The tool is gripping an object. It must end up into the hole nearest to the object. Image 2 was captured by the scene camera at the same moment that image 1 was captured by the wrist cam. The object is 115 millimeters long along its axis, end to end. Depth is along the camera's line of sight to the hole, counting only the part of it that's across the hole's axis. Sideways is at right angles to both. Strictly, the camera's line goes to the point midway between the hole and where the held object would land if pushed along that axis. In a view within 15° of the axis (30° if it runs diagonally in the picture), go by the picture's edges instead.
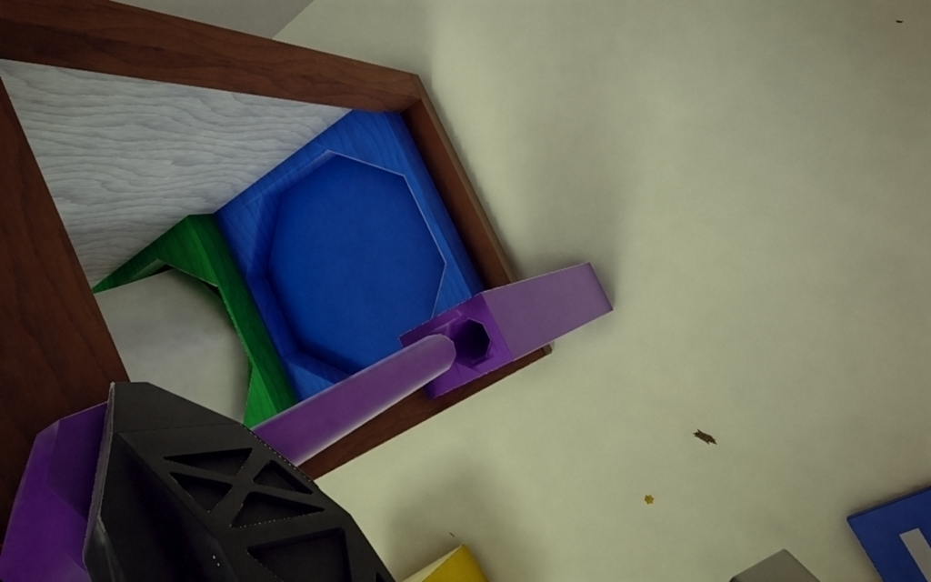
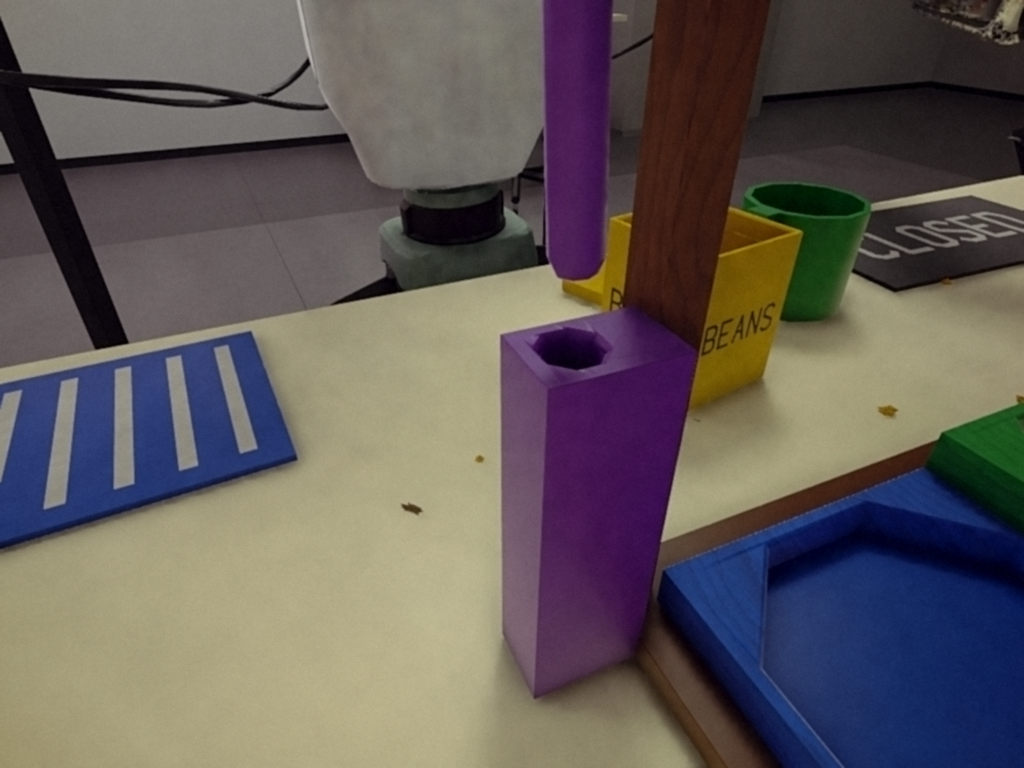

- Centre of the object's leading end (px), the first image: (443, 349)
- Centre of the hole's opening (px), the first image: (467, 341)
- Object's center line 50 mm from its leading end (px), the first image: (335, 412)
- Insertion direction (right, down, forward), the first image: [0.45, -0.12, 0.88]
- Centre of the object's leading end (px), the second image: (576, 274)
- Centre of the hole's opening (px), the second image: (572, 347)
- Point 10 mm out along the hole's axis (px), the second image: (576, 296)
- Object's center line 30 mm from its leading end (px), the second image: (576, 71)
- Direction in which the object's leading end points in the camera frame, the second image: [0.05, 0.86, 0.51]
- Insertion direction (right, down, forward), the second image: [0.00, 0.83, 0.56]
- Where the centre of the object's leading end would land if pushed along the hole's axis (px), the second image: (571, 349)
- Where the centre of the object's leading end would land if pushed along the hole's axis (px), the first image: (468, 339)
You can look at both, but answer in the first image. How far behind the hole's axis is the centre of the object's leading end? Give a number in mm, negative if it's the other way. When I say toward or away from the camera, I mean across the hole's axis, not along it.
-0.4
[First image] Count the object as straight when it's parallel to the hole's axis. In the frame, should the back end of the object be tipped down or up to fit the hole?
up
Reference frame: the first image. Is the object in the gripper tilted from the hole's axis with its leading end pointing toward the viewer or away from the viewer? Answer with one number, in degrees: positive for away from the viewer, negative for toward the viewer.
2
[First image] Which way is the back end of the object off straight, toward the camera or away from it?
Toward the camera, by 2°.
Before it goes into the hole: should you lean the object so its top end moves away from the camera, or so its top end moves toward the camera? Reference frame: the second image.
toward
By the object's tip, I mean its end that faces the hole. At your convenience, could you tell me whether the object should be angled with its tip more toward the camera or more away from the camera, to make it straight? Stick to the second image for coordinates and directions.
Away
